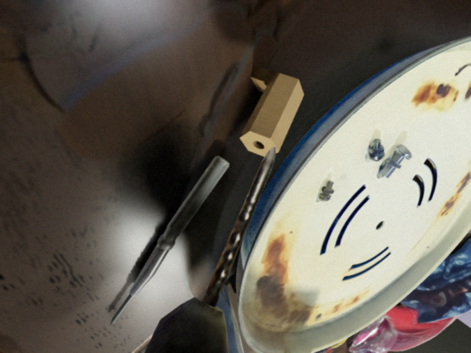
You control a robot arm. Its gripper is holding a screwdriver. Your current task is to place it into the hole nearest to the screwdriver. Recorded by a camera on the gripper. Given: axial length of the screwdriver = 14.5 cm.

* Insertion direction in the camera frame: [0.42, -0.83, 0.38]
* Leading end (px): (274, 147)
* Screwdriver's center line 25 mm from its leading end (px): (246, 210)
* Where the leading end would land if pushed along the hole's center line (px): (278, 139)
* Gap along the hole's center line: 3.9 mm
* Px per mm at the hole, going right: 2.5
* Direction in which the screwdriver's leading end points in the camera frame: [0.40, -0.84, 0.37]
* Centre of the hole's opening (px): (258, 145)
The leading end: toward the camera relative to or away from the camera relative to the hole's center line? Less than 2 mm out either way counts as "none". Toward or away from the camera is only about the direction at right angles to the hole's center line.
Toward
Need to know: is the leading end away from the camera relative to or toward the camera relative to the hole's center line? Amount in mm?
Toward, 9.4 mm
